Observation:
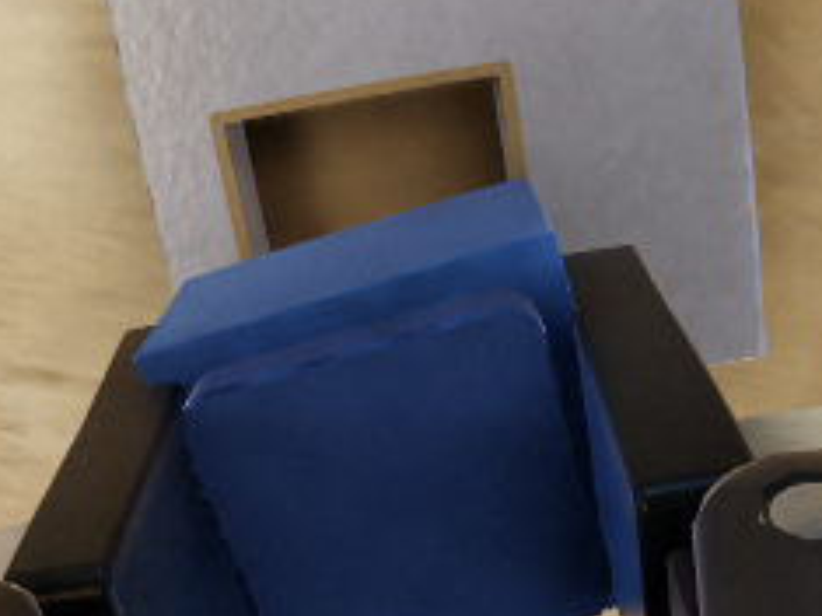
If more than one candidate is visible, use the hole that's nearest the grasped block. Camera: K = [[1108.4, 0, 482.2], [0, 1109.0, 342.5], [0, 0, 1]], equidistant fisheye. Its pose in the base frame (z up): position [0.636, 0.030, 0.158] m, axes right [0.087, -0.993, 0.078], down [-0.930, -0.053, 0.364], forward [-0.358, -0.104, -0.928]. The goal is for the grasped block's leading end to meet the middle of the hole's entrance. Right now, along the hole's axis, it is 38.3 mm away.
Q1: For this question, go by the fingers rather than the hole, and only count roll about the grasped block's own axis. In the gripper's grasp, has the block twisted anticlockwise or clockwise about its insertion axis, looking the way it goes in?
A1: Anticlockwise
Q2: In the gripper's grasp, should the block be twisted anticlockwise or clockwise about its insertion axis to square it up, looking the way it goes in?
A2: Clockwise
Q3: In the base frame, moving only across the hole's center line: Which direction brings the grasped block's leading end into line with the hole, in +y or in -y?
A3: +y
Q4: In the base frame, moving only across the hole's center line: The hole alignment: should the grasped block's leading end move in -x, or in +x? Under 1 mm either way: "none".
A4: +x
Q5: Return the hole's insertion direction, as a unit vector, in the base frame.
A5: [0.00, 0.00, -1.00]
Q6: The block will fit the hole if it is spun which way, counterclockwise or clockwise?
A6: clockwise
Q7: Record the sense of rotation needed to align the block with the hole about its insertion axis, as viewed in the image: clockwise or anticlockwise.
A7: clockwise
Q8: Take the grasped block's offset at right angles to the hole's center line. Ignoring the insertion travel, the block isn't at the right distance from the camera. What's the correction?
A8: Bring it closer to the camera.
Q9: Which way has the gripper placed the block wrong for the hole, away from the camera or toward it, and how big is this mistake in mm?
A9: Away from the camera, 4.2 mm.
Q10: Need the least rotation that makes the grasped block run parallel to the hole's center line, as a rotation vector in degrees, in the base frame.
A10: [1, -1, 0]
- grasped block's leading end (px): [405, 389]
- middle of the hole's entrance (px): [384, 231]
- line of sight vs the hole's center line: 16 degrees
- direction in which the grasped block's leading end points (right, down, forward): [-0.06, -0.35, 0.94]
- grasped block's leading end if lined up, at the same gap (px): [382, 347]
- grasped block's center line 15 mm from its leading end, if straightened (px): [408, 466]
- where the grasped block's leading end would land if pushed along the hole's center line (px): [401, 263]
